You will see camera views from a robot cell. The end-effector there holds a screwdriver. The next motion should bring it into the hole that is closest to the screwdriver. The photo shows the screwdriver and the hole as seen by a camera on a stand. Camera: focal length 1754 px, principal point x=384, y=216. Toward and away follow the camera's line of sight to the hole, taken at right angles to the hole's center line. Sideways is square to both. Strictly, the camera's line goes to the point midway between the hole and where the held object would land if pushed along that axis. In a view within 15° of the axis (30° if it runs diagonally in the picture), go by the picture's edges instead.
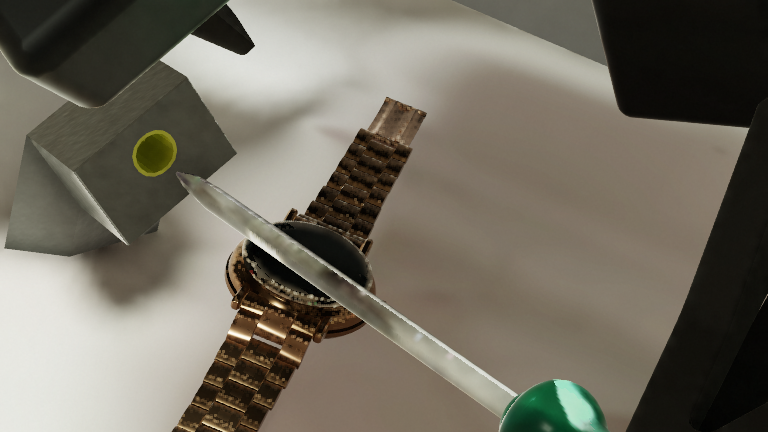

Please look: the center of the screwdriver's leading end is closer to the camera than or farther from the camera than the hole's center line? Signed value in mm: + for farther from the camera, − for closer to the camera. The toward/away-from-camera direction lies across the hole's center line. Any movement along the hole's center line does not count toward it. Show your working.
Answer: Leading end at x=176, y=173, hole at x=154, y=153
Gap along the axis ≈ 15.8 mm
Pushed straight in, it lands at x=146, y=151
Its miss has a component of 7.9 px closer to the camera
Scale that way ≈ 3.64 px/mm
Offset = 7.9 / 3.64 = 2.2 mm
Answer: -2.2

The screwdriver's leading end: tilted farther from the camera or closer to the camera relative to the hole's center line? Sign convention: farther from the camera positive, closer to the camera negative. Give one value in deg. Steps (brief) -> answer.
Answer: Leading end at x=176, y=173
50 mm back along its center line: x=303, y=261
If it were straight, that would be at x=286, y=251
The difference has a component of 19.5 px farther from the camera
At about 3.82 px/mm, that's 19.5 / 3.82 = 5.1 mm
Its rear end leans asin(5.1 / 50) = 6° that way, so its leading end points closer to the camera
Answer: -6

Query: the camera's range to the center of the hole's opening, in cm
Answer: 41.5 cm

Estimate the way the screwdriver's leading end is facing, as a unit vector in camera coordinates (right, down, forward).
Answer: [-0.60, -0.38, 0.70]

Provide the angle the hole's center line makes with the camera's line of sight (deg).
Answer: 32
